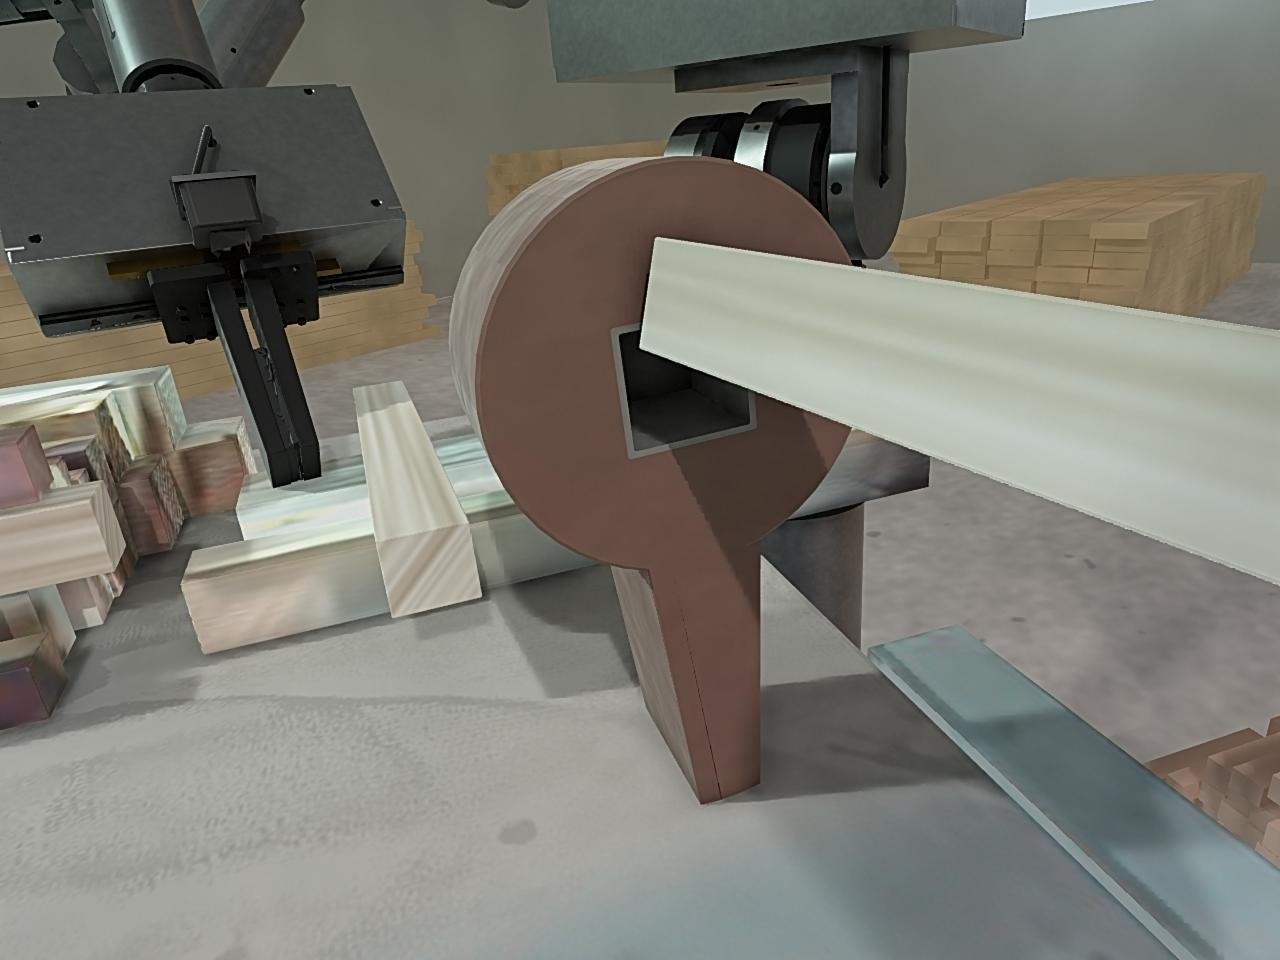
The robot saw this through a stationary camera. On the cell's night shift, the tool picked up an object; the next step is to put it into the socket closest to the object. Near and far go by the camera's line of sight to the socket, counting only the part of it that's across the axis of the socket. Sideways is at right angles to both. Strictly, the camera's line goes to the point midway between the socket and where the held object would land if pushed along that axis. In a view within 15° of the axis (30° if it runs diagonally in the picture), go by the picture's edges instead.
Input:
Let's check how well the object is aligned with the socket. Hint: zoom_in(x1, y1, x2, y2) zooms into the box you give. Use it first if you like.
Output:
zoom_in(540, 100, 1050, 610)
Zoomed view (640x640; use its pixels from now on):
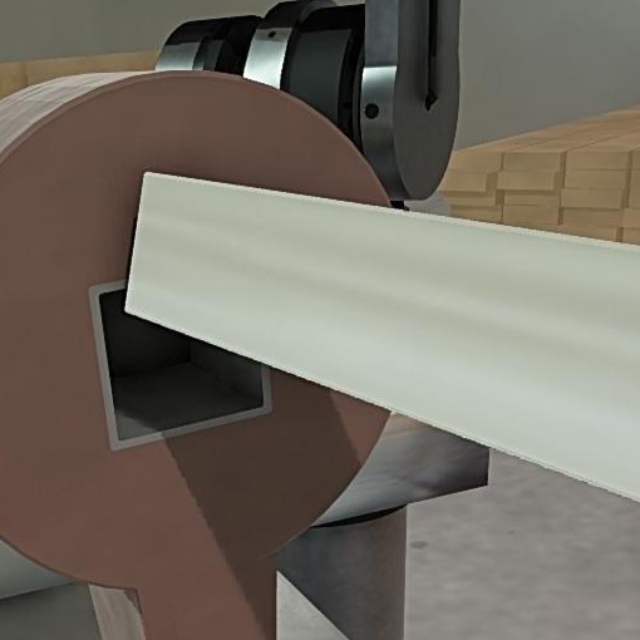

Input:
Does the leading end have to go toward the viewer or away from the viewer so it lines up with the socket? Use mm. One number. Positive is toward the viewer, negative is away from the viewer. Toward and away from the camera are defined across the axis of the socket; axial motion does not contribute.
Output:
-8.2

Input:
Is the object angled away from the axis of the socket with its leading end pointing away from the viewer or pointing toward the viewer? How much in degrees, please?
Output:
11 deg toward

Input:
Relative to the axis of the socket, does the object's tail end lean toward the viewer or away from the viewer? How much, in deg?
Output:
11 deg away

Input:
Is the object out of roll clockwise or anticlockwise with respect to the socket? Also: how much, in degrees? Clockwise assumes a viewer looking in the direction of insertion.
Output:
17 deg clockwise

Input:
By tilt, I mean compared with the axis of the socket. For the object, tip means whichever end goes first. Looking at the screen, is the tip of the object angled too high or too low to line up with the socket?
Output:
Too low

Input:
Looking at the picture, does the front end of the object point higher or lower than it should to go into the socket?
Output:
lower

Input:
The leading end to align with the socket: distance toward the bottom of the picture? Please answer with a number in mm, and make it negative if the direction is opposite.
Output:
12.4

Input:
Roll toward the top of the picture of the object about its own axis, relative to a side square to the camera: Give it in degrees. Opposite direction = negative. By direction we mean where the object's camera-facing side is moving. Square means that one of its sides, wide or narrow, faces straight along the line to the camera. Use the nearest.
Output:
-6
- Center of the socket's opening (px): (185, 352)
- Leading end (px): (194, 249)
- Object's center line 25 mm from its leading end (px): (327, 282)
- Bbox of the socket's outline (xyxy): [97, 262, 264, 441]
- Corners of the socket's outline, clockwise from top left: (97, 293), (252, 262), (264, 406), (118, 441)
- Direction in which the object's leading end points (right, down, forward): [-0.50, -0.31, 0.80]
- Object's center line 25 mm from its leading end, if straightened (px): (286, 283)
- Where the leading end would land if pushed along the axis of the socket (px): (175, 242)
